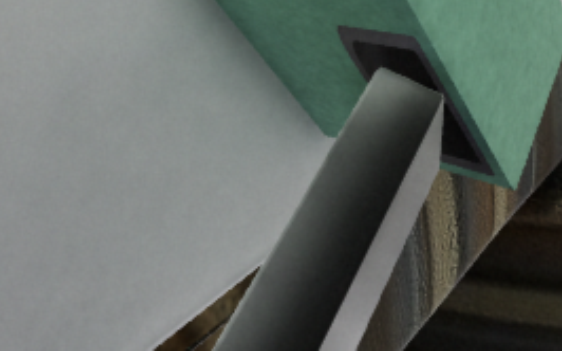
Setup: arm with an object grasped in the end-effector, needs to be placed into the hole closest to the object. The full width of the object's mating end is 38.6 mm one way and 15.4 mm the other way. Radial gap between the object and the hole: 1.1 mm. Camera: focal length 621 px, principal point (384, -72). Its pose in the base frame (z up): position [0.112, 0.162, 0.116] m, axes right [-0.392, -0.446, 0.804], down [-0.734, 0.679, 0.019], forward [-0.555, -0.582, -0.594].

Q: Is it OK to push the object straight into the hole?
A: No. Turn the object 24° counterclockwise, as seen from its back end. Then push it straight in.
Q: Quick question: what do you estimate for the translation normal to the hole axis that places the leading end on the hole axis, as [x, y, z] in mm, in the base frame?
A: [0.2, 0.0, 0.0]
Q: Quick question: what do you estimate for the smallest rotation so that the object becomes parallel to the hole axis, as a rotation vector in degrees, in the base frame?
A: [2, 0, -1]
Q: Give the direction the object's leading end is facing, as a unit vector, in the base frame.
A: [0.01, -1.00, 0.04]
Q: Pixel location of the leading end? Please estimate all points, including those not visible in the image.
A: (410, 117)
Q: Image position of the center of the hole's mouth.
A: (416, 104)
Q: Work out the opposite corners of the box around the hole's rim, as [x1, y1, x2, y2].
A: [343, 38, 482, 164]
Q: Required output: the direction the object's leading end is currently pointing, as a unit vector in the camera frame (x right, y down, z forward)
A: [0.47, -0.69, 0.55]
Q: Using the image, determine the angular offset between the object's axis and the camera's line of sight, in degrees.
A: 70°
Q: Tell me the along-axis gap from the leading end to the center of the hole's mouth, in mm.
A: 3.2 mm
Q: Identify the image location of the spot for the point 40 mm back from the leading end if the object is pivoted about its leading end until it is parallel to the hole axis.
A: (312, 316)
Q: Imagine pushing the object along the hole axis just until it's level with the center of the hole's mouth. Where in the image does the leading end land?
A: (416, 105)
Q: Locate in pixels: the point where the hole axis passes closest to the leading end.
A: (409, 117)
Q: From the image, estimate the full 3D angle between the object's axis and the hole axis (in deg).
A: 2°
